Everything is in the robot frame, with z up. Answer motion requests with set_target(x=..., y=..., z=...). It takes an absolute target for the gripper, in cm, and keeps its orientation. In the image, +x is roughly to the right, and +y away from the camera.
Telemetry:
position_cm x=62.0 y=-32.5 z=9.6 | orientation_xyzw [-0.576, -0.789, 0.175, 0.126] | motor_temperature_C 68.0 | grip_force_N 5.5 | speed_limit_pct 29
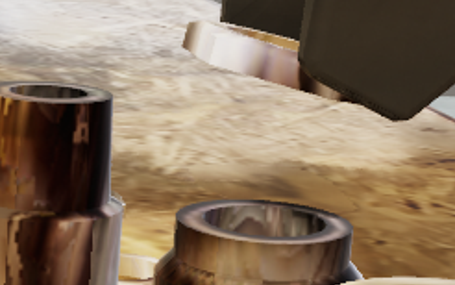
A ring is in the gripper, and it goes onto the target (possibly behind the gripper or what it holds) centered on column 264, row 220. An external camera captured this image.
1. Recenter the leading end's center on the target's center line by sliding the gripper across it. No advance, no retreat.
set_target(x=61.8, y=-32.9, z=9.6)

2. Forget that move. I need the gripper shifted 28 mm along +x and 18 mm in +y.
set_target(x=64.8, y=-30.7, z=9.6)
